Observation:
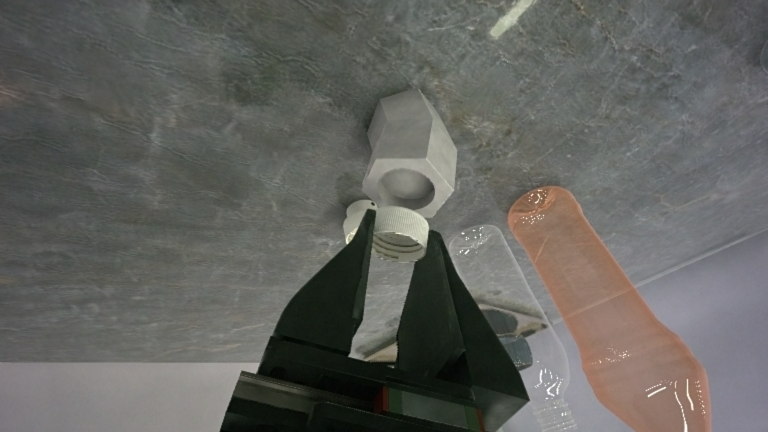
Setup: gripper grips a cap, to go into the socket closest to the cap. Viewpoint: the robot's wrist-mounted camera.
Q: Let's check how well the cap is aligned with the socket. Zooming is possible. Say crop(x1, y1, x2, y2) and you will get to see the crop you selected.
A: crop(350, 130, 490, 270)
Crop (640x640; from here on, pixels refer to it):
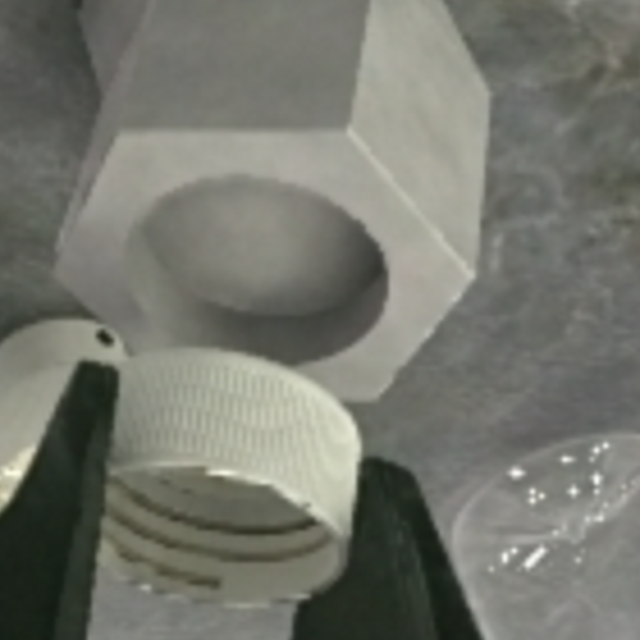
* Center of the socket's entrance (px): [254, 277]
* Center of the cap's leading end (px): [222, 422]
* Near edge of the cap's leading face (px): [238, 346]
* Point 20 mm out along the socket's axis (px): [226, 410]
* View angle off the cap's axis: 59°
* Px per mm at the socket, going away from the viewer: 6.1
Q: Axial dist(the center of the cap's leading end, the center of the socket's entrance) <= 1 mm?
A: No
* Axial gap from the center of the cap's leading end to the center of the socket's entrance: 22 mm
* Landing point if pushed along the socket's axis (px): [252, 276]
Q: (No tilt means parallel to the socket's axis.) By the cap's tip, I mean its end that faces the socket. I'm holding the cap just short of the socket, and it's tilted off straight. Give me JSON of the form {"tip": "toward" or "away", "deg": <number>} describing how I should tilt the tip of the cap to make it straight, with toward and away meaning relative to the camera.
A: {"tip": "away", "deg": 7}
